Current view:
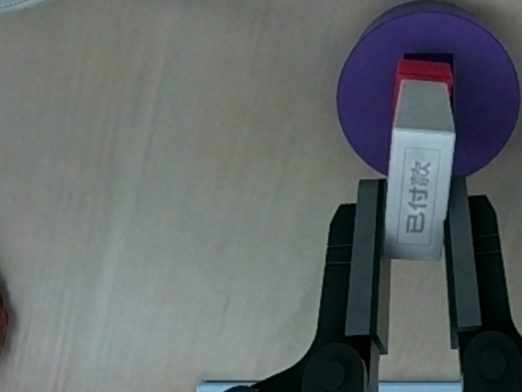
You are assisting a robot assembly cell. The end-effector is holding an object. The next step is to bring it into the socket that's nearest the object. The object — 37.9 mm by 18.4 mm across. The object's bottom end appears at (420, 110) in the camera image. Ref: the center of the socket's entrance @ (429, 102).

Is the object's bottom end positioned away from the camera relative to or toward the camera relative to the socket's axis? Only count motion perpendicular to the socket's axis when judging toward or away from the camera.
toward
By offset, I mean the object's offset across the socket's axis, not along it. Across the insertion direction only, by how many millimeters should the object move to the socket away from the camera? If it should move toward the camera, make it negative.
+2.0 mm
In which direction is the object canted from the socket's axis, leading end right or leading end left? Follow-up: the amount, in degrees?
right, 1°
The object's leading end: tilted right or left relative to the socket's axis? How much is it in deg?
right, 1°
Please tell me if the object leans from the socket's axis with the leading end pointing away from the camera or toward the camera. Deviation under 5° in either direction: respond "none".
none
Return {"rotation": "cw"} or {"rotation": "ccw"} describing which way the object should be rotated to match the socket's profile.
{"rotation": "ccw"}
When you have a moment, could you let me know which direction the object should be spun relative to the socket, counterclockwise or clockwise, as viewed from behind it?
Counterclockwise
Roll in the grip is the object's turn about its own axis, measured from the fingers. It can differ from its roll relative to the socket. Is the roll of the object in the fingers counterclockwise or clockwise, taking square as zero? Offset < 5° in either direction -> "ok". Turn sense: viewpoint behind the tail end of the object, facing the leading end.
clockwise
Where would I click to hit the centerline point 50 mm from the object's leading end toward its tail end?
(418, 168)
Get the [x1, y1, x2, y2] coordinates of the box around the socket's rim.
[402, 53, 456, 150]
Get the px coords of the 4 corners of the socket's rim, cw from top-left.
(402, 53), (456, 53), (455, 149), (403, 150)
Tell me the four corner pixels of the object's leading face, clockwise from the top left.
(399, 58), (449, 63), (439, 159), (391, 155)
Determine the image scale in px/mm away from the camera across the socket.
2.4
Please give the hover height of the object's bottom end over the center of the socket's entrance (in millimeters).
13.9 mm
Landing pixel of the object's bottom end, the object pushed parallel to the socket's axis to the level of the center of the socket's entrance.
(419, 98)
